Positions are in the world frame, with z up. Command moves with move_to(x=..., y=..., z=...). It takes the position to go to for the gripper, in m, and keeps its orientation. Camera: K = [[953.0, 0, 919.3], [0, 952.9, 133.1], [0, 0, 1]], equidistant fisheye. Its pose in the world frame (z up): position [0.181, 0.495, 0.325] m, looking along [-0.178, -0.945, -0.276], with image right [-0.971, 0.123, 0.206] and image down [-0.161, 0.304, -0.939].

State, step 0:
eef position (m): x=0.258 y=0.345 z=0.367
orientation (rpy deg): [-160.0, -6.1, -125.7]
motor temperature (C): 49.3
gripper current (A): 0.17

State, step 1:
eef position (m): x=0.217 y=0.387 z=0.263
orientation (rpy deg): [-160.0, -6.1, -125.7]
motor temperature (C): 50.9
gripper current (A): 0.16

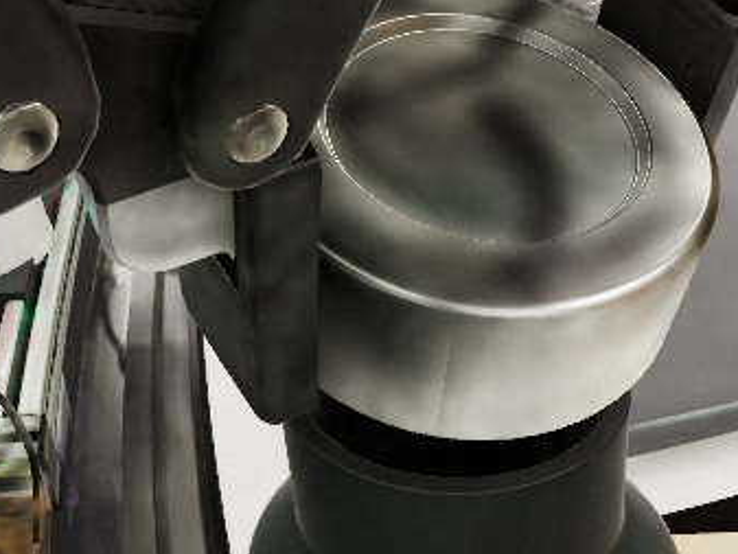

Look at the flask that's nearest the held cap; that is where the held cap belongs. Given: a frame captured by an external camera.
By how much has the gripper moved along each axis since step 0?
x=-0.041 y=0.042 z=-0.104

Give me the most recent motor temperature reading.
50.9 C

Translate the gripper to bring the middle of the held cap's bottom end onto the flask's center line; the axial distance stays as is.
move_to(x=0.217, y=0.387, z=0.263)
